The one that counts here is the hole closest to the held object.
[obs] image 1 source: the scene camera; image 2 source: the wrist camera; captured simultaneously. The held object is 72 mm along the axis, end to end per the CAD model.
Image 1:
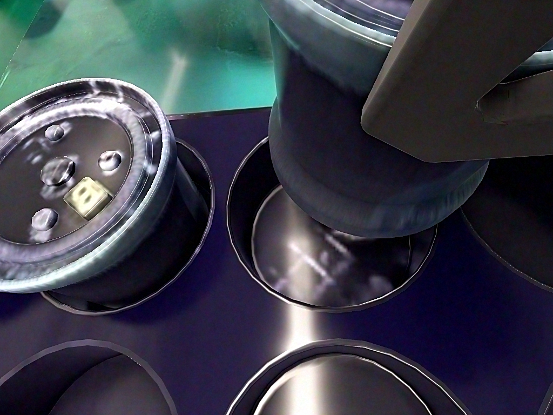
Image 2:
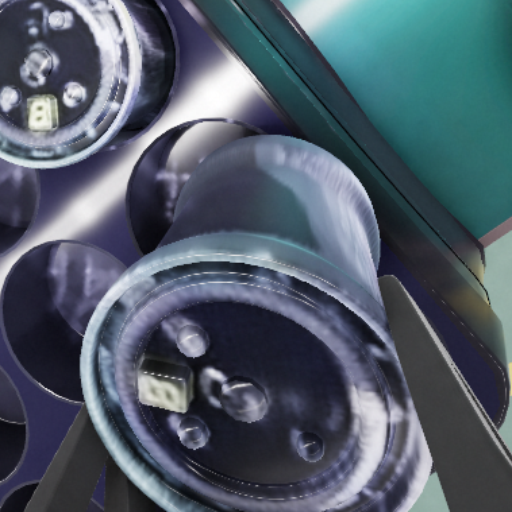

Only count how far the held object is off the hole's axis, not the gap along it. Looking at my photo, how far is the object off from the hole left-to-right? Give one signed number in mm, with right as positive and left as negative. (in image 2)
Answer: +22.8 mm

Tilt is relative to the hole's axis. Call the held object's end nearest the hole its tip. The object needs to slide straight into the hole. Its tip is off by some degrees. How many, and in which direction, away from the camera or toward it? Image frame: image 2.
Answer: 6 degrees, toward the camera.

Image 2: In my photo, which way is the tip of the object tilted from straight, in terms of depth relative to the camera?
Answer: Toward the camera

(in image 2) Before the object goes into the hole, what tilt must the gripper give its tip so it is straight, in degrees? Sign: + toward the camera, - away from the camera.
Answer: -6°

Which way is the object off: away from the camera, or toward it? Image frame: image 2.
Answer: toward

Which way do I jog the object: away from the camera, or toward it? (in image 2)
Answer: away
